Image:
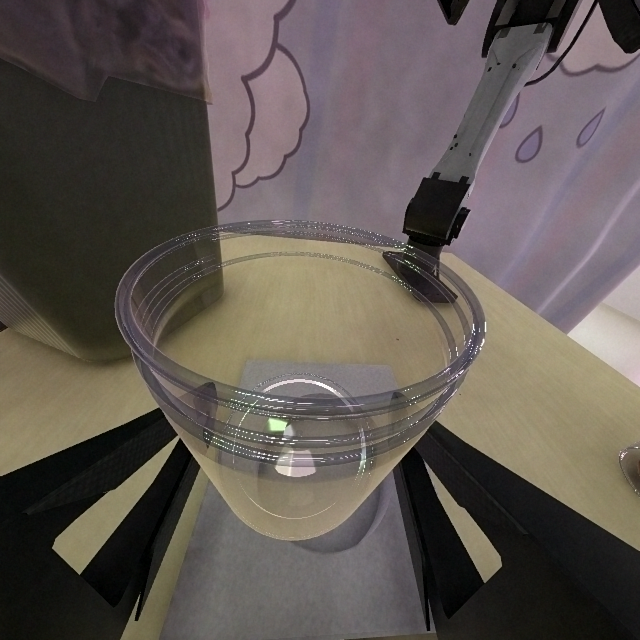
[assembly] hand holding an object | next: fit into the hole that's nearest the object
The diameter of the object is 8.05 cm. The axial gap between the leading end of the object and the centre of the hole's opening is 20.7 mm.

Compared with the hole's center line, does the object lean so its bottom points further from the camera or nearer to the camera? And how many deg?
1° further
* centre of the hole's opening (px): (324, 453)
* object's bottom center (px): (299, 436)
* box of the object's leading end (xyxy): [224, 378, 368, 534]
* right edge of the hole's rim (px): (392, 469)
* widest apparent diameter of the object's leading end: 157 px
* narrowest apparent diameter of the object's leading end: 143 px
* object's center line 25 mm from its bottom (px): (300, 413)
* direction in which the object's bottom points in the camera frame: [-0.10, 0.78, 0.62]
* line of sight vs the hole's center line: 21°
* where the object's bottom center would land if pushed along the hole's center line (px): (297, 451)
